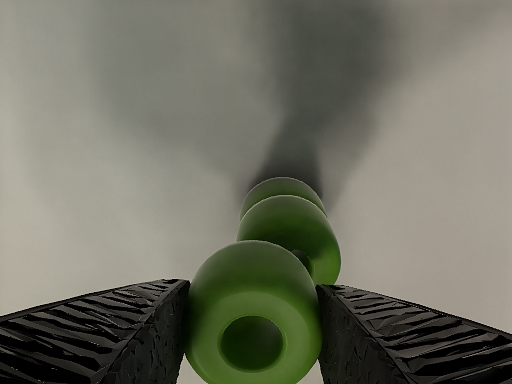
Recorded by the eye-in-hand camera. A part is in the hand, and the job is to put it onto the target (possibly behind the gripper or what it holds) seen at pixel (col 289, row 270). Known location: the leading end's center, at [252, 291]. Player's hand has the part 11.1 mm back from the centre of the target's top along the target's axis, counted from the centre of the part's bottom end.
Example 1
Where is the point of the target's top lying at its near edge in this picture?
[285, 224]
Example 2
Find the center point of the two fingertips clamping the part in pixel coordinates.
[252, 300]
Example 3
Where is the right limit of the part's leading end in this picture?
[310, 285]
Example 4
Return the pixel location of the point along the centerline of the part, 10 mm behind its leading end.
[252, 316]
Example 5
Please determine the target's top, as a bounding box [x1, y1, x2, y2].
[239, 225, 340, 311]
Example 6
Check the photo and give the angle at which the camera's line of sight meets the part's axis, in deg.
30
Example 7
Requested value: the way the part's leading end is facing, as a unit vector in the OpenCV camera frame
[-0.01, -0.30, 0.95]
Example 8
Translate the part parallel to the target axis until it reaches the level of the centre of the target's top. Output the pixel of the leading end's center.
[251, 265]
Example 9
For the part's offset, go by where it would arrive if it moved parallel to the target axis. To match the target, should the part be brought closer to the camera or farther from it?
Farther
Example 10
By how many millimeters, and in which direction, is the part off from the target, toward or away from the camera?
2.7 mm toward the camera
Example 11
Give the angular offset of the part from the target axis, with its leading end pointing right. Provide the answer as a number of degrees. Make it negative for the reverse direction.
1
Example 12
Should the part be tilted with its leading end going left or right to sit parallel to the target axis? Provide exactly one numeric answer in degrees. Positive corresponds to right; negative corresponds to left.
-1
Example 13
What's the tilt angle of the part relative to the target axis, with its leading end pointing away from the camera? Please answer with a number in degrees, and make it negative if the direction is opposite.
5
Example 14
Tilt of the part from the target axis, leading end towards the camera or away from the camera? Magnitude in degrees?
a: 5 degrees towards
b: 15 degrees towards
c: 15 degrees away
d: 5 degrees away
d
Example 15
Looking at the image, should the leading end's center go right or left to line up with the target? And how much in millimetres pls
9.5 mm right
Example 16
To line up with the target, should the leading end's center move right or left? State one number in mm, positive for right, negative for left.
9.5
